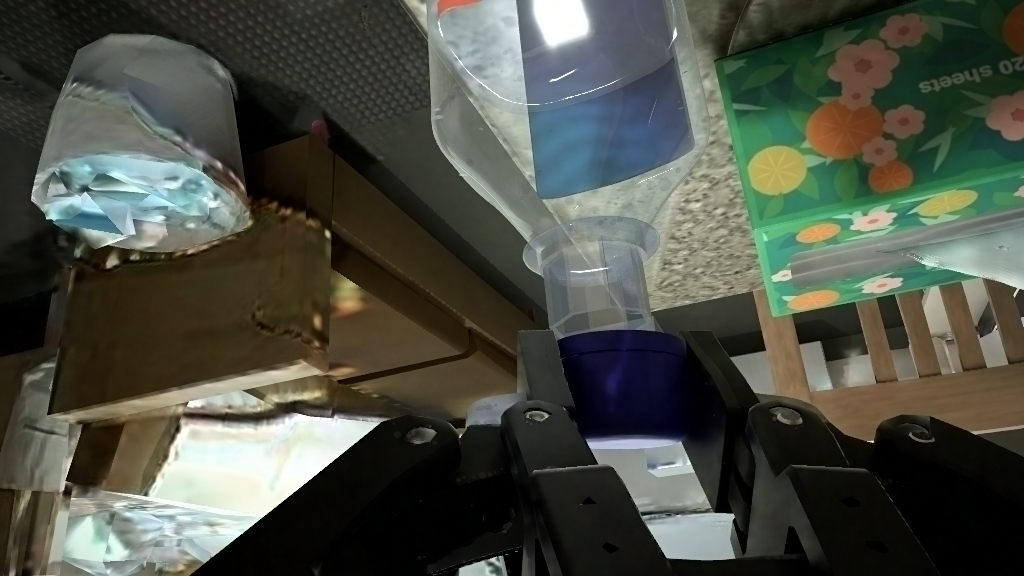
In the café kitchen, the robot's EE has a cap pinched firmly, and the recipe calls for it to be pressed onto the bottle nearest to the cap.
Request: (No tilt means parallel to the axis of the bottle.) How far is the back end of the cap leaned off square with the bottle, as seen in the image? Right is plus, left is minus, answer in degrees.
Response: -5.4°

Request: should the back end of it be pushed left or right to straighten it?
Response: right

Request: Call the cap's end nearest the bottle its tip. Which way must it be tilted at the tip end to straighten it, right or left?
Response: left

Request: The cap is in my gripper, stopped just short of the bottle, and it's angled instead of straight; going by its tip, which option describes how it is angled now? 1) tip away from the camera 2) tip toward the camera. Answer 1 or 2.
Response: 2

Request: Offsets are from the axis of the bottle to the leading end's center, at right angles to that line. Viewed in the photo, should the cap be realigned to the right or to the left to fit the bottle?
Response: Left

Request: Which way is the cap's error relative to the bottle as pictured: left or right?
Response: Right

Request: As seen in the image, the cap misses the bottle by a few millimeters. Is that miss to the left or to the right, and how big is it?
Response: To the right, 3 mm

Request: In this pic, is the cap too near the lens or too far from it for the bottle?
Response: Too near

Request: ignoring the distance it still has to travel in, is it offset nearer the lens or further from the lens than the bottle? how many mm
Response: nearer the lens, 7 mm

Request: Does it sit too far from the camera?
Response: No.
